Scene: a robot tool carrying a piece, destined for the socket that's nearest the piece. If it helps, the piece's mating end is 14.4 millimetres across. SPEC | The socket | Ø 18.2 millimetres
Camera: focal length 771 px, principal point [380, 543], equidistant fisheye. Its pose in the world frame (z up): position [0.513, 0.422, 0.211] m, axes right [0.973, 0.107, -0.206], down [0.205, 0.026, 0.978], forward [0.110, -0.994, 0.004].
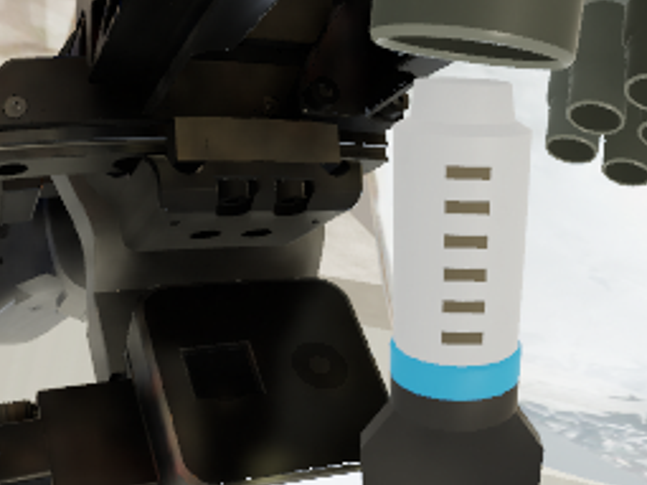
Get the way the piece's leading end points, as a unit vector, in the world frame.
[-0.24, 0.60, -0.76]
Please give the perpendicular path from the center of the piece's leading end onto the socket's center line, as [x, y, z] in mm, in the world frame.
[0.5, 0.1, 0.0]
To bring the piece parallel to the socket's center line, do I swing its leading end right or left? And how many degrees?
right, 5 deg
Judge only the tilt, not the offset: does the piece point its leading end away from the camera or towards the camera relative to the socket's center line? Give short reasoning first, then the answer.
If it were straight, the piece would be seen about 85° from end-on
It's seen about 95° from end-on
Its tail end leans 95 - 85 = 10° away from the camera, so its leading end points towards the camera
So: towards
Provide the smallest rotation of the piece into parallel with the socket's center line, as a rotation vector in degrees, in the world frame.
[-9, -6, -2]
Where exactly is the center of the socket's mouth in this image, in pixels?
[471, 52]
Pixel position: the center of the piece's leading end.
[463, 80]
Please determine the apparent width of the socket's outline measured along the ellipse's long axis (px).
182 px
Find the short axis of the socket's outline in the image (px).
21 px
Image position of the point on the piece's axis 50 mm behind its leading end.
[450, 480]
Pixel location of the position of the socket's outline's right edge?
[561, 65]
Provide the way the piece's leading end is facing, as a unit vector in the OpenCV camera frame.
[-0.01, -0.78, -0.63]
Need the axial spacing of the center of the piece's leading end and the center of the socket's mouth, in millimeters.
3.2 mm
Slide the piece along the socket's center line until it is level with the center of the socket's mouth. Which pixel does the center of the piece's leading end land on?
[466, 51]
